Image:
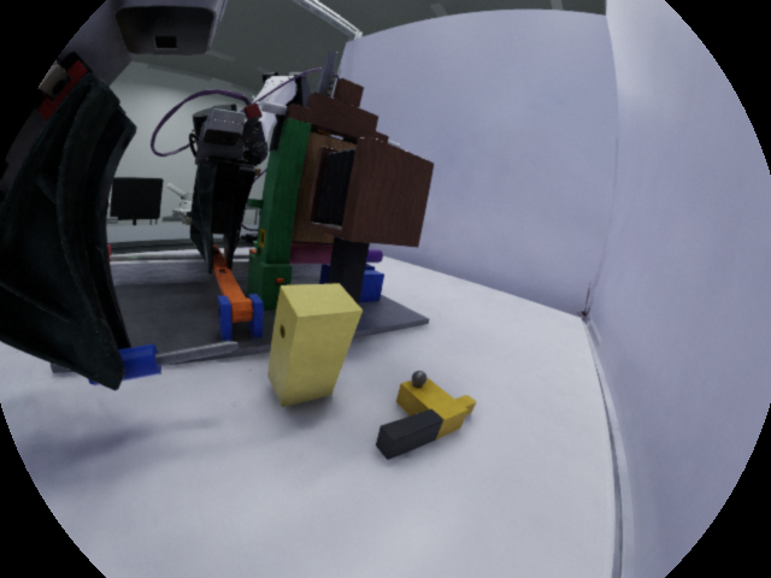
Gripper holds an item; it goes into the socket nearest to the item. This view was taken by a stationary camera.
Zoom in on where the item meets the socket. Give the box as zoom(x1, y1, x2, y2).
zoom(170, 290, 300, 420)
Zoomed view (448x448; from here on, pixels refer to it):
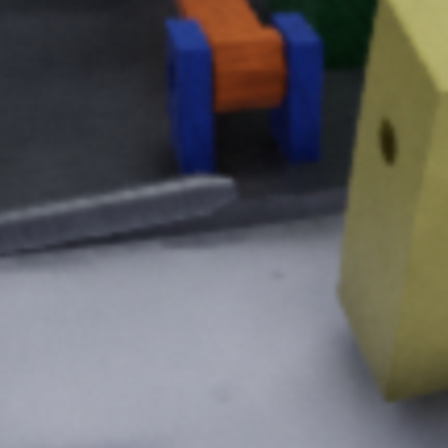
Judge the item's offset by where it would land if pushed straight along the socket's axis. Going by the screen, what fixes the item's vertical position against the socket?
Bring it higher
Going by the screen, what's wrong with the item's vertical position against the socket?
It's low
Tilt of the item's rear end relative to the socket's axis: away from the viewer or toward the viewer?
away
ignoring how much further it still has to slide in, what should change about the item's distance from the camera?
make it closer
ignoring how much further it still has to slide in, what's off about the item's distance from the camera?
it's too far
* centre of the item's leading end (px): (235, 186)
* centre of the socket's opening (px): (387, 141)
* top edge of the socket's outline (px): (384, 117)
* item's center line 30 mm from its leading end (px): (40, 223)
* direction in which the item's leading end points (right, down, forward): [0.80, -0.13, 0.59]
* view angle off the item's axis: 86°
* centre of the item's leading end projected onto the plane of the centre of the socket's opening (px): (381, 169)
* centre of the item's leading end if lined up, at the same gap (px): (237, 158)
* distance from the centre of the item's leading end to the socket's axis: 6.1 mm
